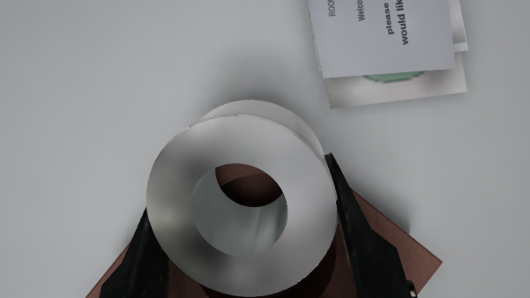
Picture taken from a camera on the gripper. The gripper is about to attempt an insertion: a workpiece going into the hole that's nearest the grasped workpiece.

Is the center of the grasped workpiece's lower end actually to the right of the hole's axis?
No
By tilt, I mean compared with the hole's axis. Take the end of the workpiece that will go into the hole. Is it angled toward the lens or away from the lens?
Toward the lens
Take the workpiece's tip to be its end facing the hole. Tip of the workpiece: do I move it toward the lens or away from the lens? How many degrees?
Away from the lens, 13°
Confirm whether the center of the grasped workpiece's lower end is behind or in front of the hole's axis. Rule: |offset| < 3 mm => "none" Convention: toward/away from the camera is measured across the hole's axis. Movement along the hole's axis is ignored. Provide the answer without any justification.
In front
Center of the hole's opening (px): (262, 247)
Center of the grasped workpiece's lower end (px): (251, 172)
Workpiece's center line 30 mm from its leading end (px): (239, 206)
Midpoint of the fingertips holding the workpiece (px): (242, 166)
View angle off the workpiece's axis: 23°
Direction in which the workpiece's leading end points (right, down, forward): [0.12, -0.17, 0.98]
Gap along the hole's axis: 8.5 mm
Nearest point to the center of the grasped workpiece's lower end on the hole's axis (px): (261, 255)
